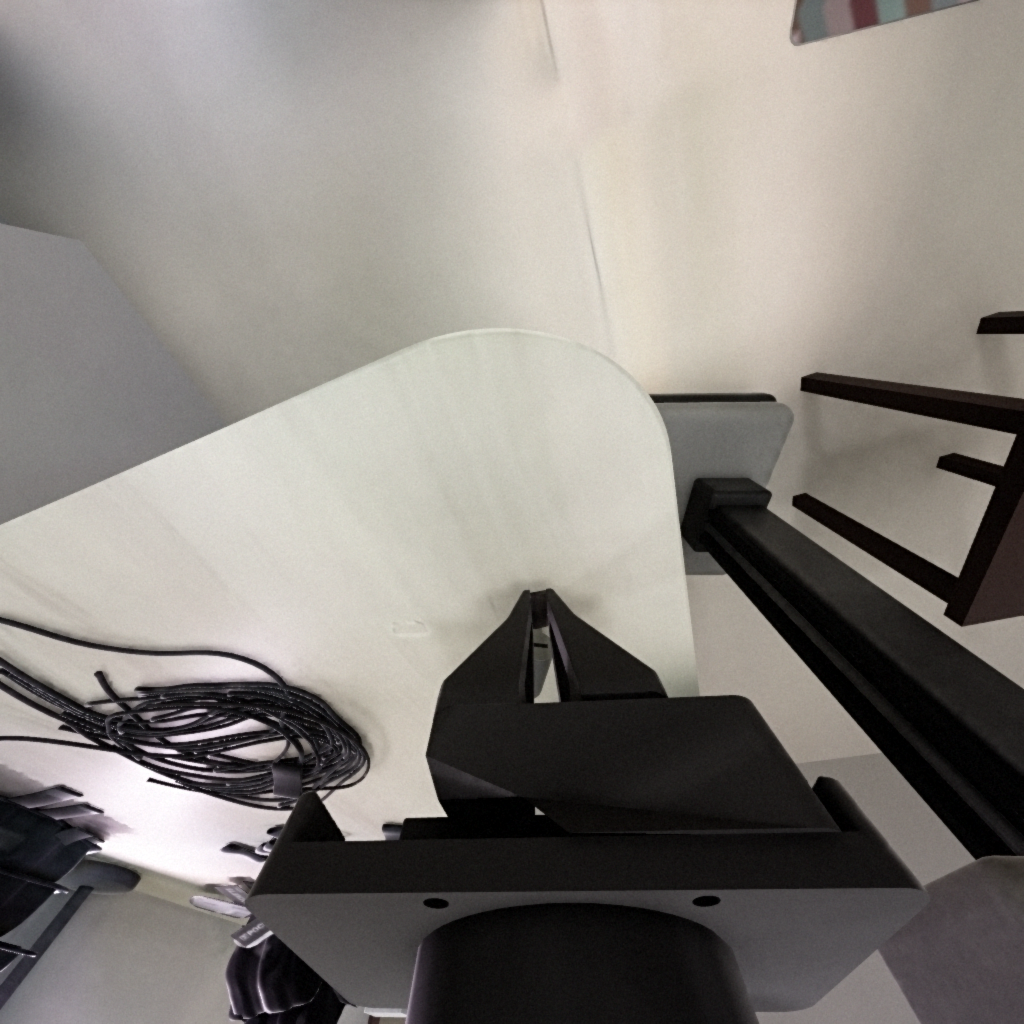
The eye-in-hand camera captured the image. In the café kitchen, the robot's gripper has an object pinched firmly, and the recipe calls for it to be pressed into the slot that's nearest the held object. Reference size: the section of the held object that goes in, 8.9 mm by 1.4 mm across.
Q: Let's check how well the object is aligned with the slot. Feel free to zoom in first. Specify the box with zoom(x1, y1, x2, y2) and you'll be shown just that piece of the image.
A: zoom(490, 580, 590, 680)
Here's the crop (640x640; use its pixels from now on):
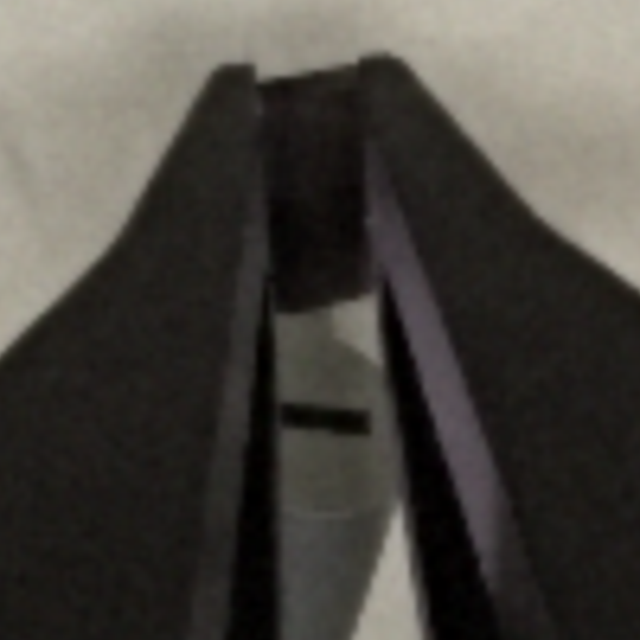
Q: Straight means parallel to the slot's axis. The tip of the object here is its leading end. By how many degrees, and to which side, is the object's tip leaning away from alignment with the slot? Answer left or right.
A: 17 degrees, right
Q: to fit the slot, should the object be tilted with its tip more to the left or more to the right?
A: left
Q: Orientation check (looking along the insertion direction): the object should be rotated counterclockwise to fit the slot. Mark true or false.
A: False
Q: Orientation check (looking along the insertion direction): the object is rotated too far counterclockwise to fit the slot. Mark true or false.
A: True
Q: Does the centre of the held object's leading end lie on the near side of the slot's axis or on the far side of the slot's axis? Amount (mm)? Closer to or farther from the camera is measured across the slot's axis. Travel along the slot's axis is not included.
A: near side, 2.9 mm
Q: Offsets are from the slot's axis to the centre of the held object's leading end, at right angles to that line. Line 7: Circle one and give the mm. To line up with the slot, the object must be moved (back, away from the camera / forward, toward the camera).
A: Back, away from the camera, 2.9 mm
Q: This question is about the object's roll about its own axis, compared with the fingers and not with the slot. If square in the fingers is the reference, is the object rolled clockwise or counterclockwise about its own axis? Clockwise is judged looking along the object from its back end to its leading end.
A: counterclockwise
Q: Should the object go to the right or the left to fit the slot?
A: It should go to the right.
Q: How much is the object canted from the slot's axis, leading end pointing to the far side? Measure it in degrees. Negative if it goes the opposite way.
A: -4
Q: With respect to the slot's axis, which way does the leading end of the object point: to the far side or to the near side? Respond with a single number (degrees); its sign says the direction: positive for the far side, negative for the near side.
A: -4
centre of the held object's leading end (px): [324, 302]
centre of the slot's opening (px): [310, 417]
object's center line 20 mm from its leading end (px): [304, 80]
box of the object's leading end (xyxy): [268, 286, 380, 318]
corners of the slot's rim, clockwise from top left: [249, 398], [368, 412], [371, 436], [250, 422]
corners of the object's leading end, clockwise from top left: [268, 306], [376, 286], [380, 298], [272, 318]
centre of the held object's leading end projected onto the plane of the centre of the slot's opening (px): [285, 439]
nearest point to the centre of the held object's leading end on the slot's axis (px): [349, 280]
